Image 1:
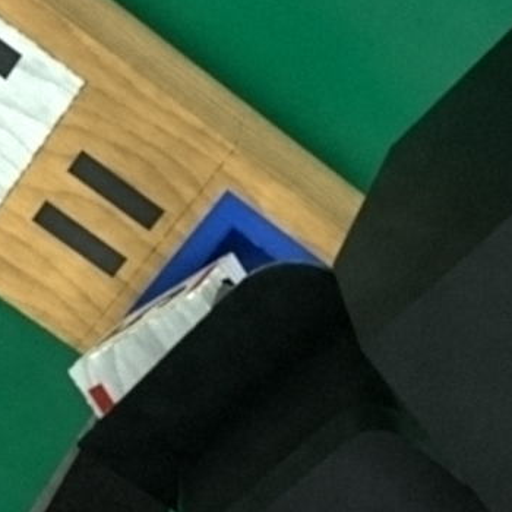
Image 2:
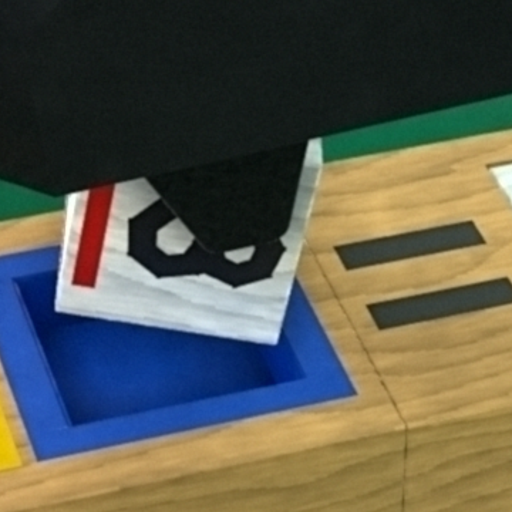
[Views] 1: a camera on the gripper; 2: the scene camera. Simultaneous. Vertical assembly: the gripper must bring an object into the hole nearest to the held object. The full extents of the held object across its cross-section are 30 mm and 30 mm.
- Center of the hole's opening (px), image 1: [245, 323]
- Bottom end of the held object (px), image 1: [213, 344]
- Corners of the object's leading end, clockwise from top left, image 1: [120, 320], [232, 251], [310, 370], [195, 433]
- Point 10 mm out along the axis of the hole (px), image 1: [243, 345]
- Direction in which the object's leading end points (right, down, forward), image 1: [0.21, -0.18, 0.96]
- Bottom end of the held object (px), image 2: [169, 263]
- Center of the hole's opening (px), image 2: [155, 327]
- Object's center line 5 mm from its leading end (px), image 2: [175, 234]
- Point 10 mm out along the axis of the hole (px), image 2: [153, 269]
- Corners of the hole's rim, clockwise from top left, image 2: [13, 279], [232, 237], [303, 376], [70, 424]
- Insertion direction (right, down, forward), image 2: [-0.04, 0.76, 0.65]
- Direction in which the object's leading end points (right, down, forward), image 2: [-0.23, 0.76, 0.60]
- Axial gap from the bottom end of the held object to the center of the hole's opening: 6 mm
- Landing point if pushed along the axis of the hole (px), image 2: [170, 295]
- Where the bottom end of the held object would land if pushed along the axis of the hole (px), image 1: [215, 332]
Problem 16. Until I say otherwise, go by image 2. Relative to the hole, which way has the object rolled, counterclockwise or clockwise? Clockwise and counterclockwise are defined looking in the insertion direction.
Clockwise
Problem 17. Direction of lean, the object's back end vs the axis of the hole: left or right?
Right
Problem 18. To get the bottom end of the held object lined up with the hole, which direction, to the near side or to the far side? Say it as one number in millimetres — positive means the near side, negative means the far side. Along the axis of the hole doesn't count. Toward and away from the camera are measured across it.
7
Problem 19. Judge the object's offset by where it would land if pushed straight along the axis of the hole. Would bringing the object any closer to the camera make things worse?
No
